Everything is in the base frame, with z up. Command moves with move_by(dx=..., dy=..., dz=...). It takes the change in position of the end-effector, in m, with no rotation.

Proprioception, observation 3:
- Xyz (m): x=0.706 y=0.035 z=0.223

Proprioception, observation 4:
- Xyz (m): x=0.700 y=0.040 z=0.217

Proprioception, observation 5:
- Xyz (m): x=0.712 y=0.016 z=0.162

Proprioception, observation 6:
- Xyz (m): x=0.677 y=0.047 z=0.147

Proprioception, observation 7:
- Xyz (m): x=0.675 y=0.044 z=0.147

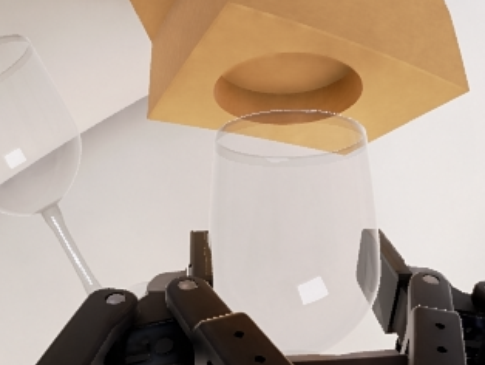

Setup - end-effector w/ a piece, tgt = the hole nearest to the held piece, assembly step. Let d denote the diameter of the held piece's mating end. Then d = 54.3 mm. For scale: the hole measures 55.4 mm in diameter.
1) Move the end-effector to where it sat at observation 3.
move_by(dx=0.031, dy=-0.009, dz=0.076)
